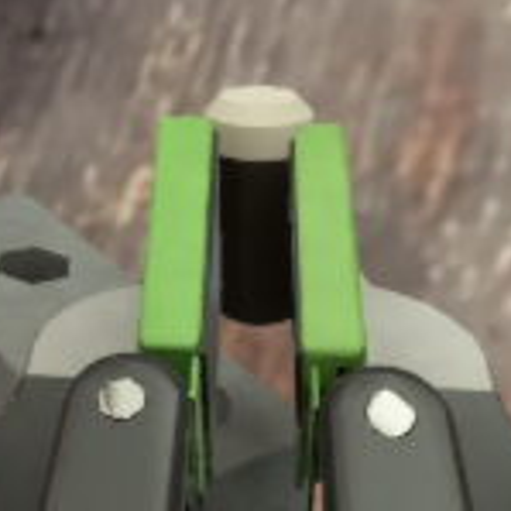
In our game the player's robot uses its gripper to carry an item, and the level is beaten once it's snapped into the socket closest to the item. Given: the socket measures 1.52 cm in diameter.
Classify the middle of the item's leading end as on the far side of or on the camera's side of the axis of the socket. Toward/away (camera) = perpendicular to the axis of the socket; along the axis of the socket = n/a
Camera's side
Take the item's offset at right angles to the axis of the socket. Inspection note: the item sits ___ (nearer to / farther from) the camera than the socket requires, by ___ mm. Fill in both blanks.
Nearer to, 3.9 mm
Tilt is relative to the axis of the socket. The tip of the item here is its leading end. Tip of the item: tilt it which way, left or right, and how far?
8° to the left
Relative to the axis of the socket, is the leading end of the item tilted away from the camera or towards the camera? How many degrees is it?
Towards, 1°
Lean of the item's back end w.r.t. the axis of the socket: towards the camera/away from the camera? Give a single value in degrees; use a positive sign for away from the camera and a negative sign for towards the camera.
+1
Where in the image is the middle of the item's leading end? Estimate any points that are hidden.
[258, 308]
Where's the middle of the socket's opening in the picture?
[179, 399]
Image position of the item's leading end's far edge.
[260, 286]
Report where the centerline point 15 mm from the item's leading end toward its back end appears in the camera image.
[258, 202]
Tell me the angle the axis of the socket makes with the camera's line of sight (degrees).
57°
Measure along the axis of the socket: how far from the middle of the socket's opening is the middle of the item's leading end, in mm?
18.1 mm
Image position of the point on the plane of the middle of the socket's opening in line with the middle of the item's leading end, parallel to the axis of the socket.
[239, 427]
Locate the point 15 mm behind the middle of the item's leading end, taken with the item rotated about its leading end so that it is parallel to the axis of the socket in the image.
[274, 205]
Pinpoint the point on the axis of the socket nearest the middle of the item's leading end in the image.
[196, 284]
